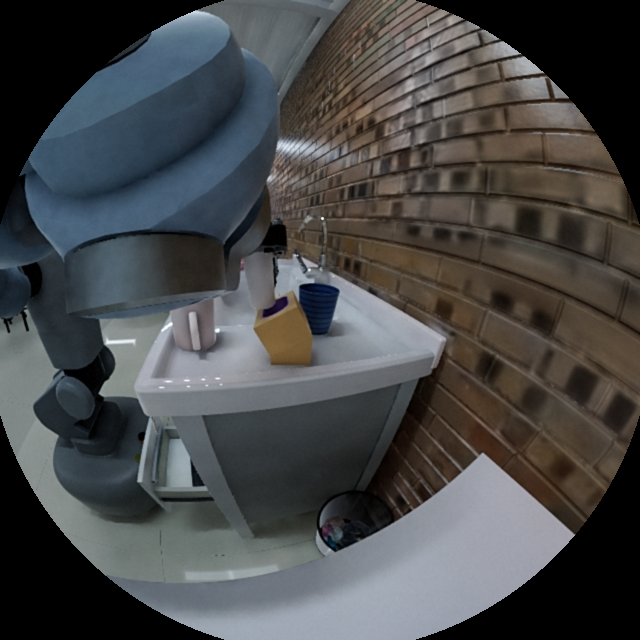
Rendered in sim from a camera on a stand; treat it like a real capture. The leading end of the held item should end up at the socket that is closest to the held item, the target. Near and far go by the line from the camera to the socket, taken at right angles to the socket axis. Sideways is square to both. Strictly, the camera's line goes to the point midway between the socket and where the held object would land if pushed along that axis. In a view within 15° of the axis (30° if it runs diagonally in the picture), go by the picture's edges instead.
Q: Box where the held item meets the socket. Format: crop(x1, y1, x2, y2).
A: crop(210, 240, 310, 340)
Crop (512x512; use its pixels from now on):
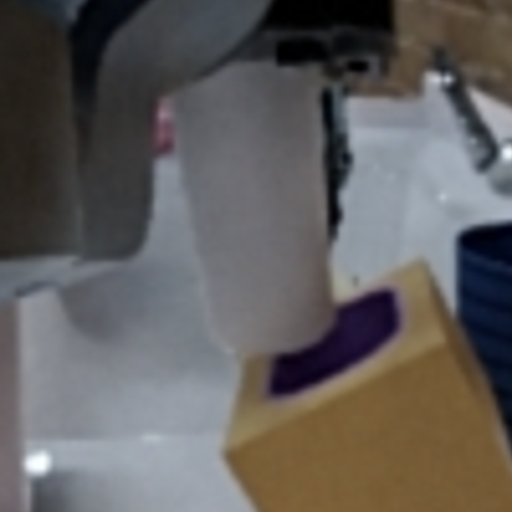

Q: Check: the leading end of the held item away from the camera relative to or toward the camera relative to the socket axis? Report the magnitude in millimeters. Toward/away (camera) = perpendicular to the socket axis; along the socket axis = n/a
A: Hard to tell from this view: probably between 12.0 mm toward and 15.0 mm away. A closer look or another angle would help.

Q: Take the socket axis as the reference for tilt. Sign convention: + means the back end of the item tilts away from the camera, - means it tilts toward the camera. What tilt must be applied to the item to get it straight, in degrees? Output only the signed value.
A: +15

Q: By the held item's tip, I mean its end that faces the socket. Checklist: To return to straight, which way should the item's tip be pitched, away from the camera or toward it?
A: The tip should be pitched 15° toward the camera.

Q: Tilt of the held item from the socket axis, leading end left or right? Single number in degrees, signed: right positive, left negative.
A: -19

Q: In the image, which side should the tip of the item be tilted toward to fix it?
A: Right

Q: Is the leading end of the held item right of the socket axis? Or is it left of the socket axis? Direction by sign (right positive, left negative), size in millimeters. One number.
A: -12.8

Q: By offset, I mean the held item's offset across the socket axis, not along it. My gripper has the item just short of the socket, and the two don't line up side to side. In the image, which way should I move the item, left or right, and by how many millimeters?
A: Right, 12.8 mm
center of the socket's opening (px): (334, 338)
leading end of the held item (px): (273, 310)
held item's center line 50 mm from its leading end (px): (254, 165)
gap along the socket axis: 15.8 mm
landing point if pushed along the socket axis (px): (296, 351)
